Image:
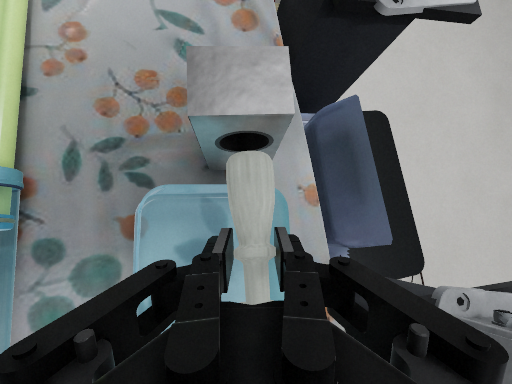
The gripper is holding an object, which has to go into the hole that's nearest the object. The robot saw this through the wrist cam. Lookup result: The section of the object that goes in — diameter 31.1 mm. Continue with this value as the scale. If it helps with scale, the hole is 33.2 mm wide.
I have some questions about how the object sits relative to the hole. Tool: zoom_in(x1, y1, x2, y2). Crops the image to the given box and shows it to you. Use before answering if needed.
zoom_in(80, 94, 370, 384)
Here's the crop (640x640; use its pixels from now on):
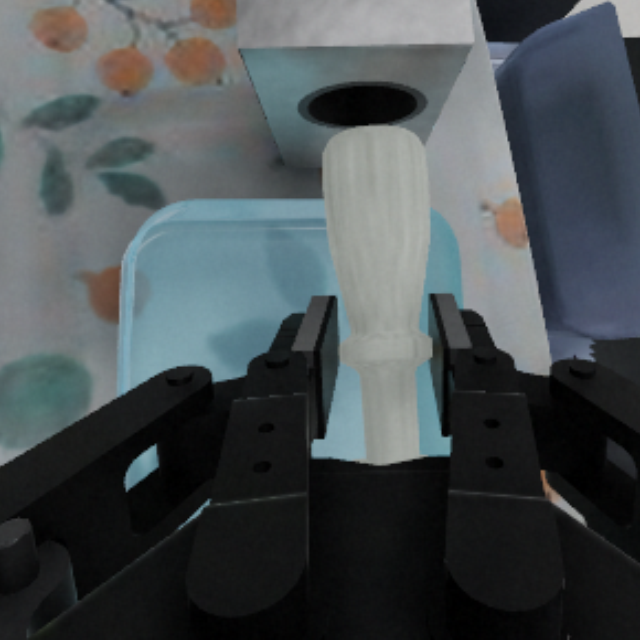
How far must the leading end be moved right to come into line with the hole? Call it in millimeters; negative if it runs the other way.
-2.5
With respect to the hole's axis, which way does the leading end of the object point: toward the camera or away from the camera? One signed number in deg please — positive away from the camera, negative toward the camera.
3.6
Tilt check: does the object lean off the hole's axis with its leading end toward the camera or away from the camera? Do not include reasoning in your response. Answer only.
Away
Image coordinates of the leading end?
(373, 141)
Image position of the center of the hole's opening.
(362, 108)
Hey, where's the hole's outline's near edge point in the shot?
(360, 85)
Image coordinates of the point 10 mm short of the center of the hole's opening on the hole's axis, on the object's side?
(364, 139)
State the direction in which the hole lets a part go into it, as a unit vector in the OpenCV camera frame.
[-0.06, -0.98, 0.17]
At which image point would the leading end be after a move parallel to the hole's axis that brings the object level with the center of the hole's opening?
(370, 107)
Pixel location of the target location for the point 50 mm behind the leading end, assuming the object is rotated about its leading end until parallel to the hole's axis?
(383, 309)
